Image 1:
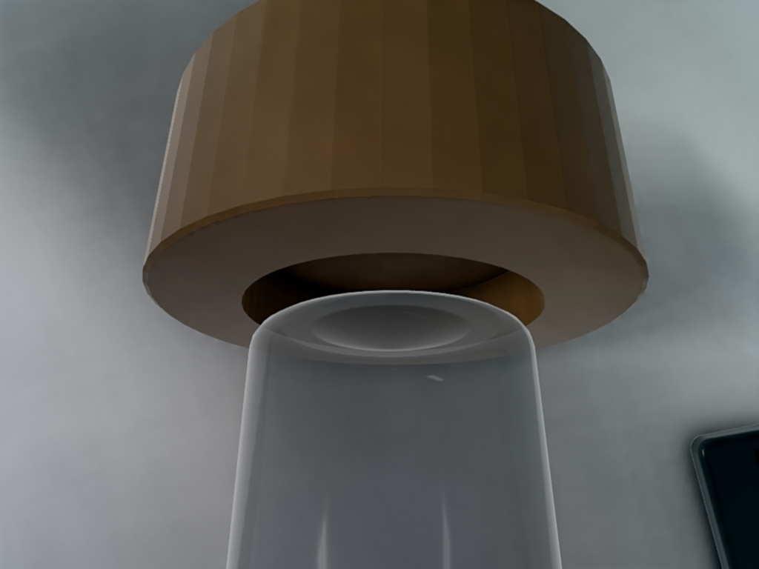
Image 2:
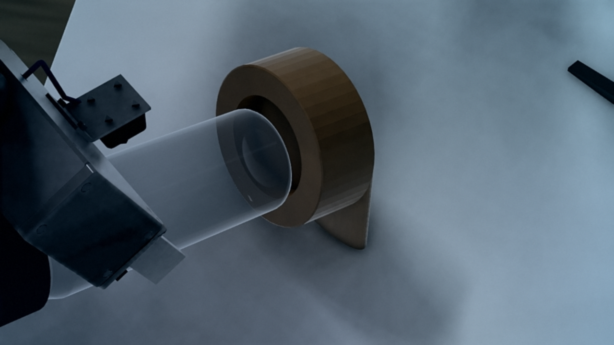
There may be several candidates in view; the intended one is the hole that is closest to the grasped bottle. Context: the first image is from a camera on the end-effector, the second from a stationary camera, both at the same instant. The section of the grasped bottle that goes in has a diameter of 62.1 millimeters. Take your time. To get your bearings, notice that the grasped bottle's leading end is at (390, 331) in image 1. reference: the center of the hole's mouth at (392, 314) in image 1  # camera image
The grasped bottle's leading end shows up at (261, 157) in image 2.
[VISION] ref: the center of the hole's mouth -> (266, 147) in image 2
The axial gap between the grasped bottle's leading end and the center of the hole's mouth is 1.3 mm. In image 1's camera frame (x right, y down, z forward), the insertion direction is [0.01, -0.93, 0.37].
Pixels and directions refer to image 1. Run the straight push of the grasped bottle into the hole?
No. Shift the grasped bottle 8.0 mm towards the camera. Then guide it straight in.
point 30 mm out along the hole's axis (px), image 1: (392, 462)
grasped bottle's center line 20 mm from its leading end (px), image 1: (391, 421)
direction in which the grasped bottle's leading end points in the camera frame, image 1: [0.00, -0.93, 0.37]
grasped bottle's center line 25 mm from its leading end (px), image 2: (227, 170)
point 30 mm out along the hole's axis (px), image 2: (225, 162)
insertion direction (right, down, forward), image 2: [0.76, -0.30, 0.57]
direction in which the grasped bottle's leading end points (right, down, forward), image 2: [0.76, -0.31, 0.58]
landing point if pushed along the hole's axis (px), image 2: (263, 156)
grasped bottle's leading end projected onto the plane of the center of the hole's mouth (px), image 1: (390, 325)

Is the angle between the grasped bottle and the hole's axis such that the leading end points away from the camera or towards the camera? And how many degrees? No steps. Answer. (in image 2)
0°
